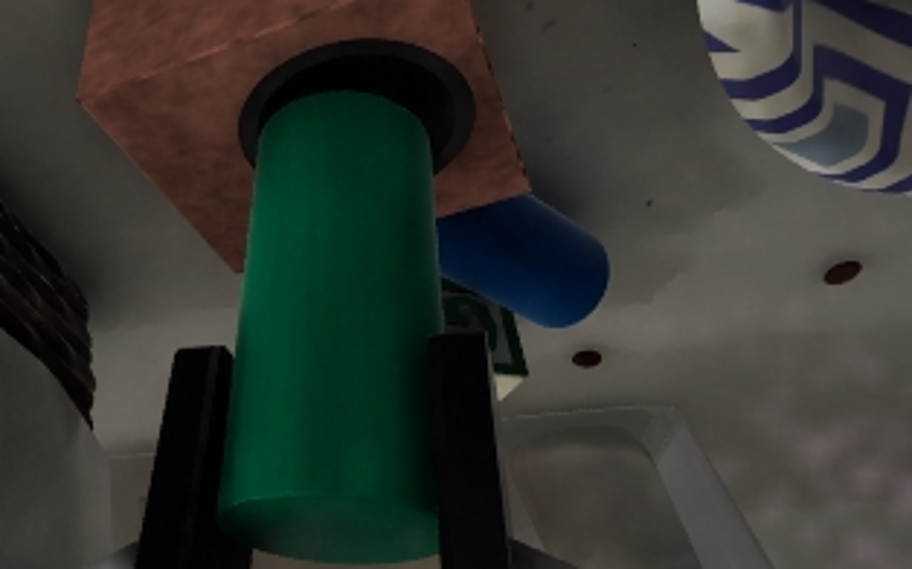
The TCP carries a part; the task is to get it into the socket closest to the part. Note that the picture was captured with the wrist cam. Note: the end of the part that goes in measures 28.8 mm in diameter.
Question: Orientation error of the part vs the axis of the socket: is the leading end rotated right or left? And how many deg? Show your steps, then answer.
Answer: Leading end at (343,149)
50 mm back along its center line: (336,448)
If it were straight, that would be at (382,445)
The difference has a component of 45.4 px left
At about 7.9 px/mm, that's 45.4 / 7.9 = 5.7 mm
Its tail end leans asin(5.7 / 50) = 7° that way, so its leading end points right
Answer: Right, 7°
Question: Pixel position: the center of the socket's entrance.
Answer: (356,129)
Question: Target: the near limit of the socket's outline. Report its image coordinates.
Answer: (347,56)
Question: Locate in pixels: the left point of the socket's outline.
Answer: (258,142)
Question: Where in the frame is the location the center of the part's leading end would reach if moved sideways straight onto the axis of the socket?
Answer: (359,147)
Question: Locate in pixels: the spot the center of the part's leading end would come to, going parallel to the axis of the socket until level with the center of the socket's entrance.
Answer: (341,130)
